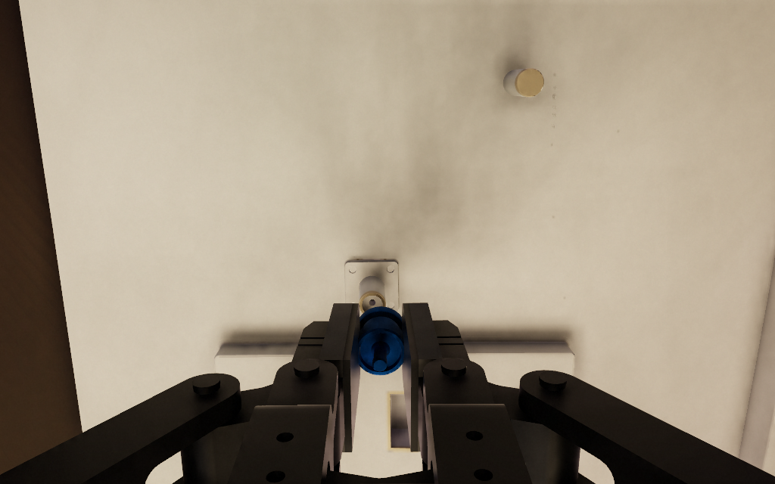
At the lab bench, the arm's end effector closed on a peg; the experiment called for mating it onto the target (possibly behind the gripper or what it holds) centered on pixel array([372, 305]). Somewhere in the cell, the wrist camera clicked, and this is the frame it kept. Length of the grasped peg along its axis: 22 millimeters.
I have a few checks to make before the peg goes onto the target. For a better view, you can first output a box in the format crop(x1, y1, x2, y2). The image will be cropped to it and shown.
crop(310, 280, 430, 400)
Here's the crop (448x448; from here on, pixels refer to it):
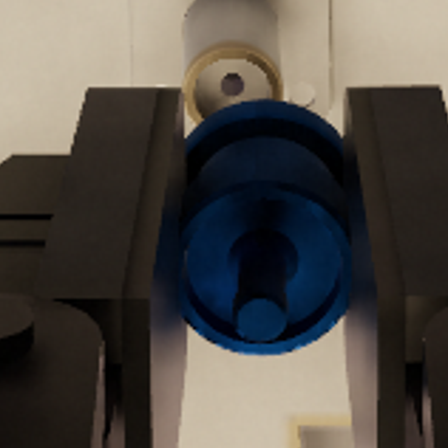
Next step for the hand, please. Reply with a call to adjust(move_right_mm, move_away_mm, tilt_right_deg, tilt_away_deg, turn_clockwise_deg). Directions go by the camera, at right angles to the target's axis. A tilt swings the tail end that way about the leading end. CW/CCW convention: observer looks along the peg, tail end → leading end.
adjust(-2.8, -3.2, 1, -1, 0)
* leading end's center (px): (265, 180)
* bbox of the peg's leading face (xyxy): [173, 96, 358, 263]
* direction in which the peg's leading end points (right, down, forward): [0.00, -0.28, 0.96]
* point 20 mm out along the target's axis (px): (227, 197)
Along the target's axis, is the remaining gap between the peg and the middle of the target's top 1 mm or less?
no
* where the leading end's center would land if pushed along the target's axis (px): (265, 133)
